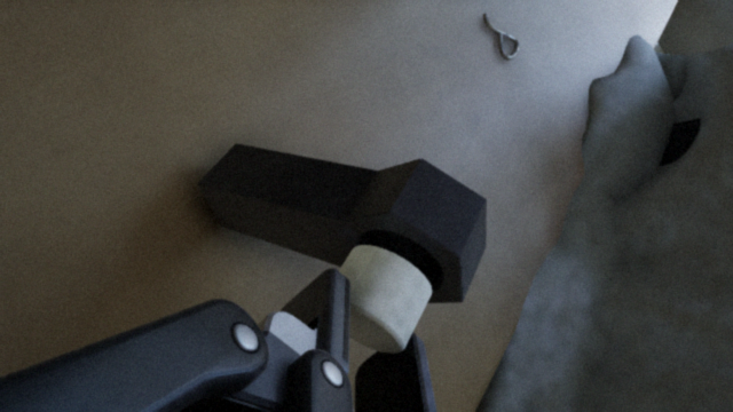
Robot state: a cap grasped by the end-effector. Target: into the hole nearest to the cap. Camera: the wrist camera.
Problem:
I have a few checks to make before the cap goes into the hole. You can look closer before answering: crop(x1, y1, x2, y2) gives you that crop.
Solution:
crop(280, 140, 510, 370)
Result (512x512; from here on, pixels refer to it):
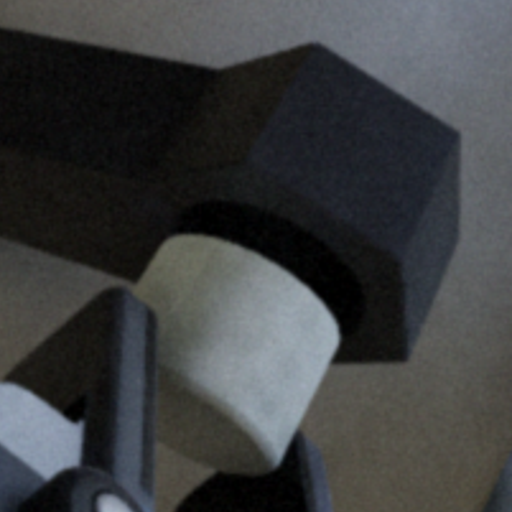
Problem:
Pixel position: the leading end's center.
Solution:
(246, 298)
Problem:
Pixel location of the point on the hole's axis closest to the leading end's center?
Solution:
(236, 328)
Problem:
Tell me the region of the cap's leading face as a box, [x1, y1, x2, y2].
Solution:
[159, 234, 339, 358]
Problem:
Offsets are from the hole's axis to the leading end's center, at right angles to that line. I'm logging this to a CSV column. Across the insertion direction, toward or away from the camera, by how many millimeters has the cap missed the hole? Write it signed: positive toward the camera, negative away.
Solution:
8.7
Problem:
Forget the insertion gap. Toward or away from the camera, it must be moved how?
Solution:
Away from the camera
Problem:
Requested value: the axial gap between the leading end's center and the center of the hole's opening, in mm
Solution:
9.7 mm
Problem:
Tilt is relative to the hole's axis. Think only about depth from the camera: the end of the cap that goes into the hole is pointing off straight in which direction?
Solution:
Toward the camera
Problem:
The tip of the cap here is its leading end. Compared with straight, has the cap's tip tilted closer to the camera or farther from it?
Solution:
Closer to the camera.
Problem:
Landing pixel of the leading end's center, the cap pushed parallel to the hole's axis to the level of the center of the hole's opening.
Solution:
(277, 243)
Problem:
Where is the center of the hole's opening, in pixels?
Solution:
(265, 274)
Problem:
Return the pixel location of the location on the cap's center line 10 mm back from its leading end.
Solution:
(210, 362)
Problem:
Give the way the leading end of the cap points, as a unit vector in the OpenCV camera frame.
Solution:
[0.47, -0.73, 0.49]
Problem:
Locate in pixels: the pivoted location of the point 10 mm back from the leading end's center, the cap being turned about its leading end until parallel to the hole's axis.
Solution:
(212, 360)
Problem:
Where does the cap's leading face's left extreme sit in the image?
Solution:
(159, 249)
